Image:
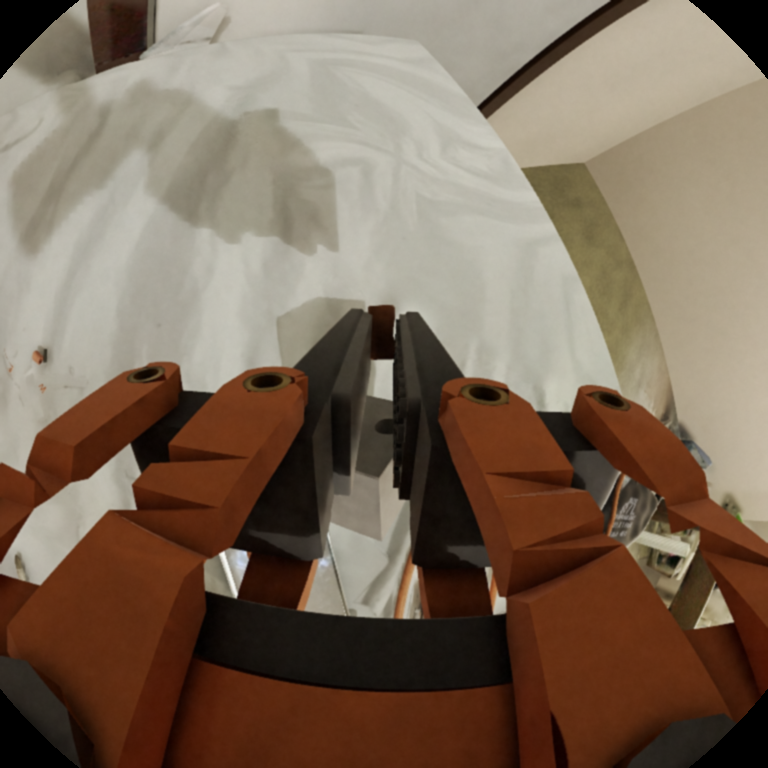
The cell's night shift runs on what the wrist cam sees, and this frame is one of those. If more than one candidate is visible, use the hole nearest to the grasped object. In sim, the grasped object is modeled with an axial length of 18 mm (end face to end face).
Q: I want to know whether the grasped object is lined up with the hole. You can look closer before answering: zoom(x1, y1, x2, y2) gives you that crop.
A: zoom(240, 270, 530, 560)
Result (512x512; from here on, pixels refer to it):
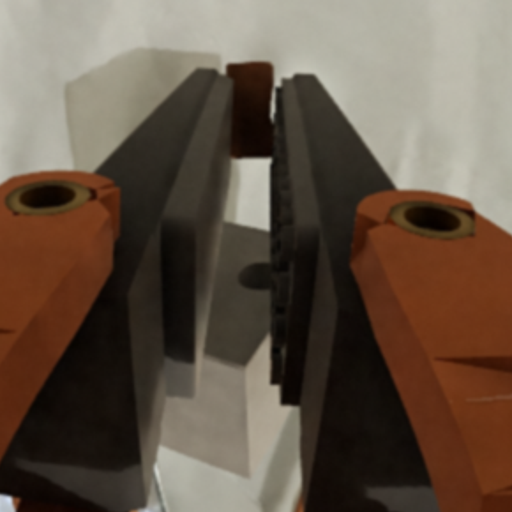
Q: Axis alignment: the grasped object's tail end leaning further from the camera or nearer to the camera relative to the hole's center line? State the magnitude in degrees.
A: 15° further
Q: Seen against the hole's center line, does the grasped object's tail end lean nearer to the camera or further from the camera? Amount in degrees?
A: 15° further
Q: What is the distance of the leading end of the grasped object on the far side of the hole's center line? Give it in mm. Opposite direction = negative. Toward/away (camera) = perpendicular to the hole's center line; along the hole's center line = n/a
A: -9
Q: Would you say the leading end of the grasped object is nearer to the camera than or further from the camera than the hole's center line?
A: Nearer
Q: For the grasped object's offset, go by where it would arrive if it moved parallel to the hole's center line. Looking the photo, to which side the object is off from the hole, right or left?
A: Left
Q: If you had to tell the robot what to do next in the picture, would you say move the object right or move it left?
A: I'd say move it right.
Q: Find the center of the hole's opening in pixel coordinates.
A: (263, 275)
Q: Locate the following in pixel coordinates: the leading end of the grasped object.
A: (252, 158)
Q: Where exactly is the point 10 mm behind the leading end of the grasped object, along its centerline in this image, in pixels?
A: (251, 104)
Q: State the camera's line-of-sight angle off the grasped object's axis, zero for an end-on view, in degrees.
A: 82
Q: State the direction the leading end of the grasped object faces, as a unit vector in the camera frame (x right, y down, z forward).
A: [0.03, 0.98, 0.21]
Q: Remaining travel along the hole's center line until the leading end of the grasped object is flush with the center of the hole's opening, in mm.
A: 32 mm
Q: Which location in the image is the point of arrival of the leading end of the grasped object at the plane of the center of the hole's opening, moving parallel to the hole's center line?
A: (256, 300)
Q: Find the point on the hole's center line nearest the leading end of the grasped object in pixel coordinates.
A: (261, 140)
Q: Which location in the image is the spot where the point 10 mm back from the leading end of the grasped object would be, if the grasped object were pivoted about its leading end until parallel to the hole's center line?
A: (251, 106)
